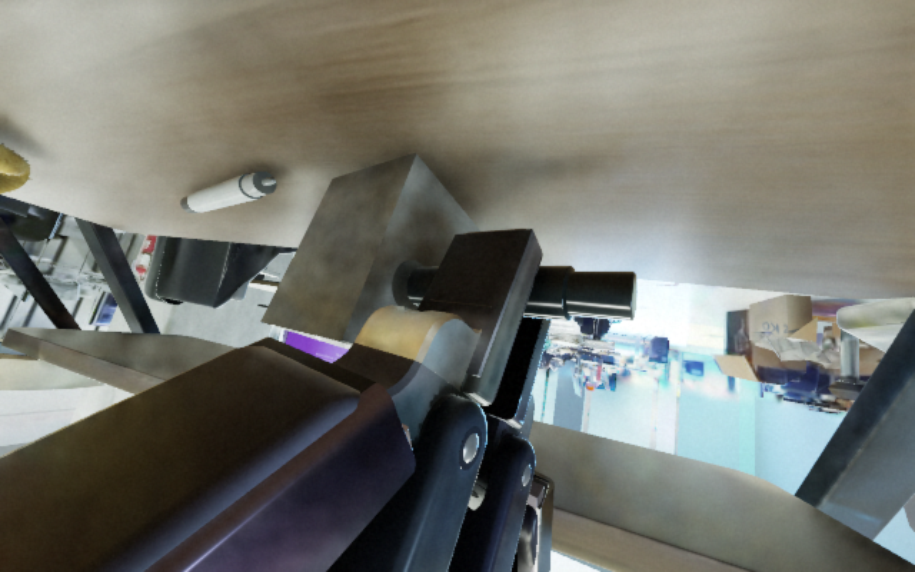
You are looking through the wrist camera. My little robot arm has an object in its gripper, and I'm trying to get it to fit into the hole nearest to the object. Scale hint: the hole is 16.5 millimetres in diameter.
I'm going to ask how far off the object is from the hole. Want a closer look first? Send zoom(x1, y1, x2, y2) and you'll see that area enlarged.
zoom(340, 180, 490, 330)
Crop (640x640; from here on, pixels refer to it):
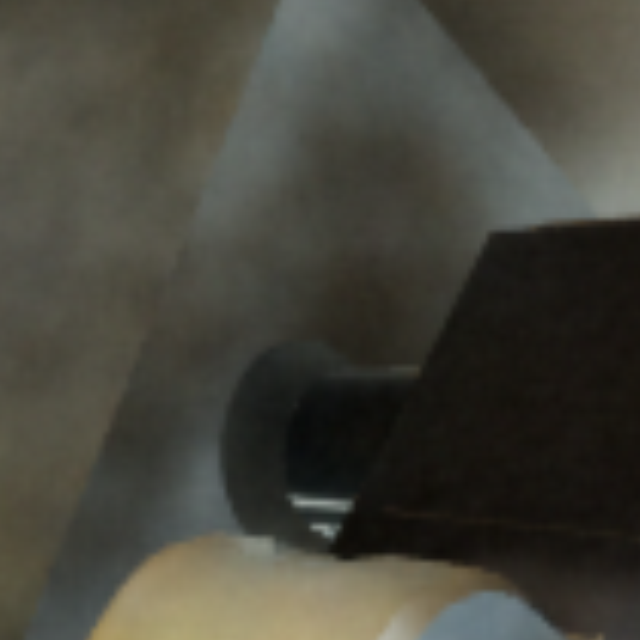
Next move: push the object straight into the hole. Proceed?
Yes. It's lined up and straight, so slide it straight in.
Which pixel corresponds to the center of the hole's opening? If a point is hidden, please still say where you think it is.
x=304, y=449
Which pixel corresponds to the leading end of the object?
x=341, y=453
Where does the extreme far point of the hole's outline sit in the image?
x=377, y=453
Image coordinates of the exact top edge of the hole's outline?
x=310, y=338
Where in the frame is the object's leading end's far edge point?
x=396, y=456
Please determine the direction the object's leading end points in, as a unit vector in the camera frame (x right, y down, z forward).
[-0.81, -0.03, 0.59]
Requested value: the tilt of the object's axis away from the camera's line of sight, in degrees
47
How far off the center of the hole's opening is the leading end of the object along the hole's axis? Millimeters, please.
5.1 mm
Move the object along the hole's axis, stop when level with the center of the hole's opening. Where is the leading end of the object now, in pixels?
x=290, y=451
